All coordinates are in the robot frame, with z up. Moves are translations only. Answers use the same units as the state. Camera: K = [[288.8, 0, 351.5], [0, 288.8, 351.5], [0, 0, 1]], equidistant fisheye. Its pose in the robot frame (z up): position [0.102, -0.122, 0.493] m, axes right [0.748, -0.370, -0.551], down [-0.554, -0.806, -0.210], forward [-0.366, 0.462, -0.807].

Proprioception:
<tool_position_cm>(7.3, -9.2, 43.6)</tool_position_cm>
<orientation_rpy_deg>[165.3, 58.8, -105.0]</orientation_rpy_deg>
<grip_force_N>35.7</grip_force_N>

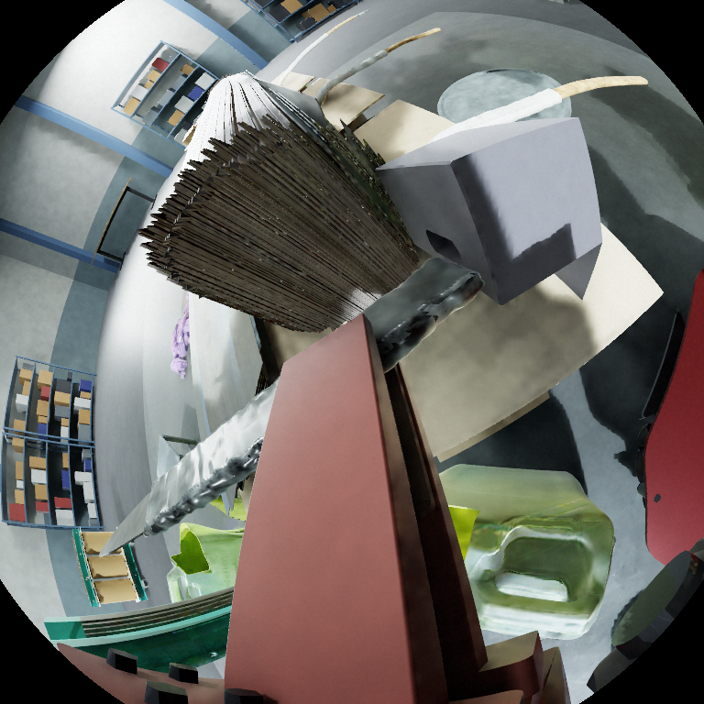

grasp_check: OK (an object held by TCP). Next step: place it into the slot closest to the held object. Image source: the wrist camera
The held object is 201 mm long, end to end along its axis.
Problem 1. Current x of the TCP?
7.3 cm

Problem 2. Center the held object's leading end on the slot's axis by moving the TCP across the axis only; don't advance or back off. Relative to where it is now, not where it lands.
(-0.2, 1.5, -0.7)
